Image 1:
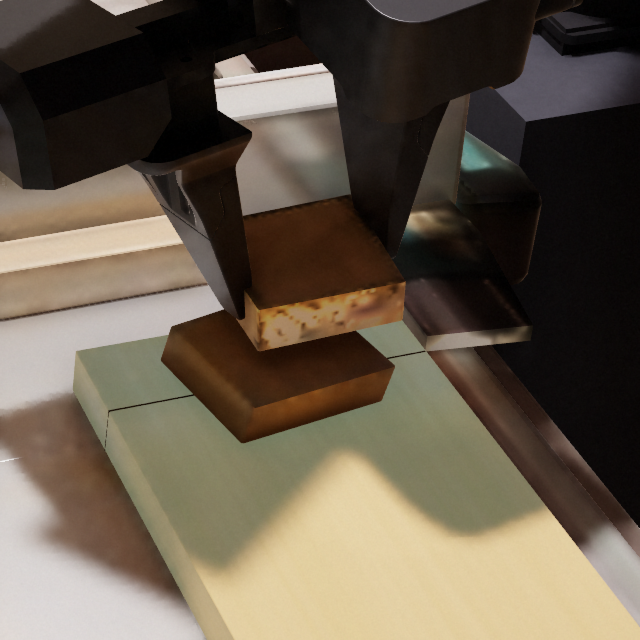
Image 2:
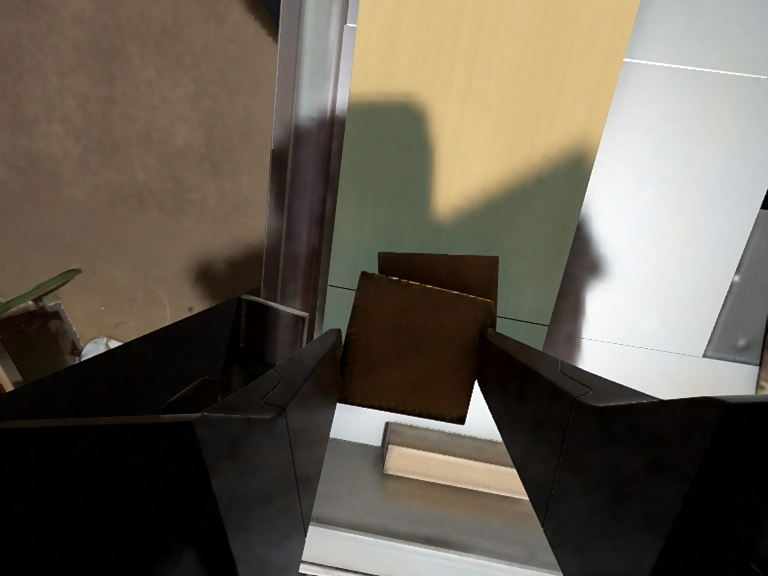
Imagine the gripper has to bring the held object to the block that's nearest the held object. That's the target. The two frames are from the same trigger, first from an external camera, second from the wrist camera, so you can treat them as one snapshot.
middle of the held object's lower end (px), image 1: [302, 293]
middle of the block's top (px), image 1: [282, 344]
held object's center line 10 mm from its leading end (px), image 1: [303, 265]
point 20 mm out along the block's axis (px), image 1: [287, 286]
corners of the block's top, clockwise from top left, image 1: [168, 324], [303, 280], [397, 364], [258, 414]
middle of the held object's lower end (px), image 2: [405, 340]
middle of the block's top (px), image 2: [437, 309]
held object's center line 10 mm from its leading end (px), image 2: [407, 351]
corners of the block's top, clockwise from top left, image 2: [376, 252], [500, 248], [496, 365], [381, 365]
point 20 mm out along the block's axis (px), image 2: [444, 326]
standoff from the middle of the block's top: 7.5 mm
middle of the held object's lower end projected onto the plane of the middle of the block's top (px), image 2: [405, 333]
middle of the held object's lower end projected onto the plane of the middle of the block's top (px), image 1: [300, 314]
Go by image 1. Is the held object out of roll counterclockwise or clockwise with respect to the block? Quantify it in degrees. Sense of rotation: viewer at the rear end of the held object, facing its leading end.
15° clockwise
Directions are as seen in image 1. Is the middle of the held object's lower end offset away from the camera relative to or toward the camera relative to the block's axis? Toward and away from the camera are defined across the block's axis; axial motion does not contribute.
away
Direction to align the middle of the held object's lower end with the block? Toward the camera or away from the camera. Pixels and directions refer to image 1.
toward
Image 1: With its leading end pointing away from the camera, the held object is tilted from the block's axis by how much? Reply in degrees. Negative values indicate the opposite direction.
+1
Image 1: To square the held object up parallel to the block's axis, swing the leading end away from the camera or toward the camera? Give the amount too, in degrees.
1° toward
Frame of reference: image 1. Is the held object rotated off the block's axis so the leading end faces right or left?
right
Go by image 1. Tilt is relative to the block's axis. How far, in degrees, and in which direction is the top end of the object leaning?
4° to the left
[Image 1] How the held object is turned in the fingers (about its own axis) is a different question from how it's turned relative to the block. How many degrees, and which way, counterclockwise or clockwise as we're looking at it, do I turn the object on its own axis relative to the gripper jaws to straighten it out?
15 degrees counterclockwise
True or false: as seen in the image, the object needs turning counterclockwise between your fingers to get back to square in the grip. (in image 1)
True
